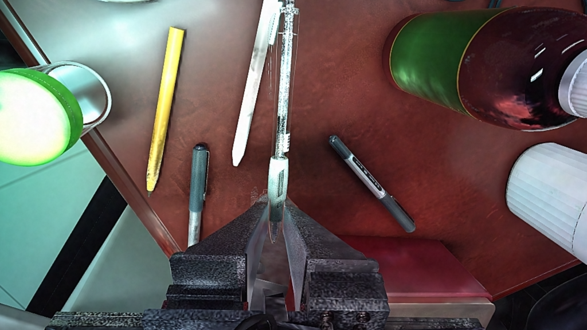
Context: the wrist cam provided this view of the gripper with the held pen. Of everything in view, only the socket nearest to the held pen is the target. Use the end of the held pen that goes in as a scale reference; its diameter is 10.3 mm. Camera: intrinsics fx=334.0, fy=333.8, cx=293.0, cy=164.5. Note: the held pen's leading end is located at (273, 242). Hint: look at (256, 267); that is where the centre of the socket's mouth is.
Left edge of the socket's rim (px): (247, 265)
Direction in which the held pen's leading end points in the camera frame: [-0.08, 0.94, 0.34]
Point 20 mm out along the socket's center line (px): (262, 242)
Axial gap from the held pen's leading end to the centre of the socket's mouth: 22.0 mm
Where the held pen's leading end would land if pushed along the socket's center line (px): (266, 271)
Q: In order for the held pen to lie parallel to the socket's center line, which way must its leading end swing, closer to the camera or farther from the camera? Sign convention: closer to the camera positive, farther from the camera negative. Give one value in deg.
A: 0
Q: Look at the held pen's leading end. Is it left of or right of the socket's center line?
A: Right
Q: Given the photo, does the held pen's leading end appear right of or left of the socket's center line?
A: Right
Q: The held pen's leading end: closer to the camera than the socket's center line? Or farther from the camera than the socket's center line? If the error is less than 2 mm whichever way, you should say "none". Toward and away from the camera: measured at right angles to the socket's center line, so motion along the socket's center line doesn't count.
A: none
